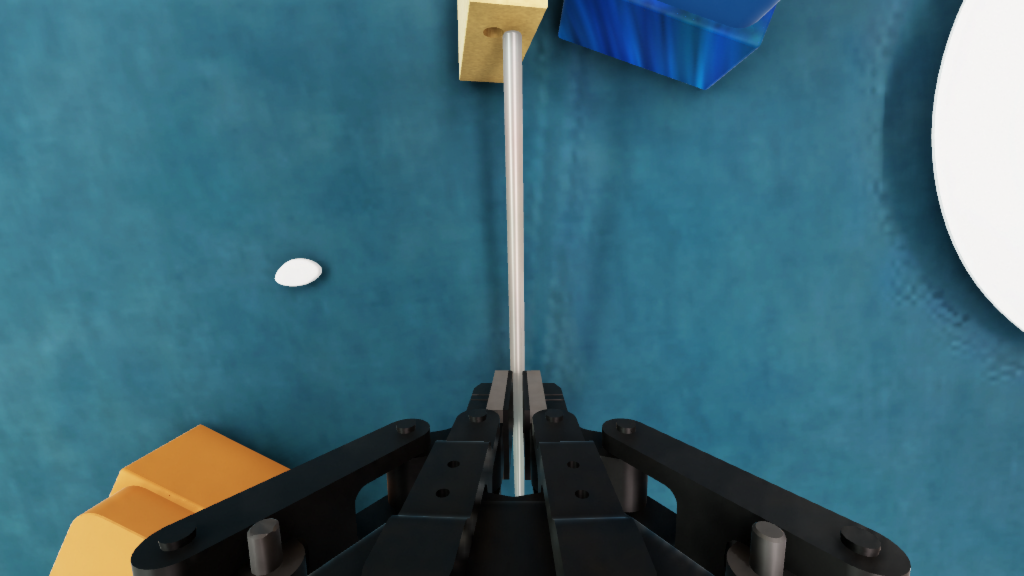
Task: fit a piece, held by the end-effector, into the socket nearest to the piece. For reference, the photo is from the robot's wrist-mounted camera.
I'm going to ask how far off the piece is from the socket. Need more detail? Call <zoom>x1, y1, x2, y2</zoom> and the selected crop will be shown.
<zoom>450, 0, 610, 160</zoom>
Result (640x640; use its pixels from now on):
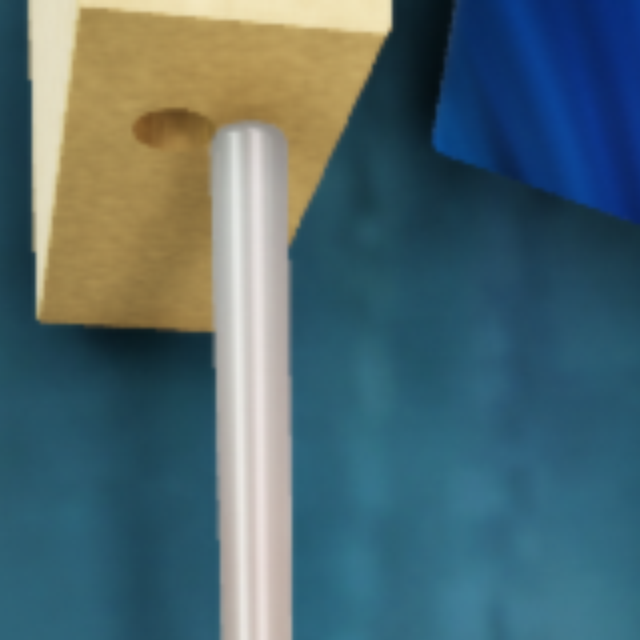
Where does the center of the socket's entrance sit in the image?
(174, 130)
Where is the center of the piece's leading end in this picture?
(248, 130)
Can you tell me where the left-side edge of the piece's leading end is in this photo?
(209, 131)
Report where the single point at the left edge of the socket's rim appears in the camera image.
(131, 130)
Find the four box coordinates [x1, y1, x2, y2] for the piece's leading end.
[209, 116, 287, 144]
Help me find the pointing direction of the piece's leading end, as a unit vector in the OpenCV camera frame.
[-0.02, -0.97, -0.25]
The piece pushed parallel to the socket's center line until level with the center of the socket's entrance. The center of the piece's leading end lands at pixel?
(248, 102)
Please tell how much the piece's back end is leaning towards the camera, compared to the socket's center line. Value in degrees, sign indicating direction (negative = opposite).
-8
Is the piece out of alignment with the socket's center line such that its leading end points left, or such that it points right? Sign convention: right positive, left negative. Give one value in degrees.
-1
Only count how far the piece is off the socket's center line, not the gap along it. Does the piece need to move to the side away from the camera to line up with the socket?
Yes
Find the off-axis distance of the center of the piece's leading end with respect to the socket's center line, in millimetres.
7.1 mm
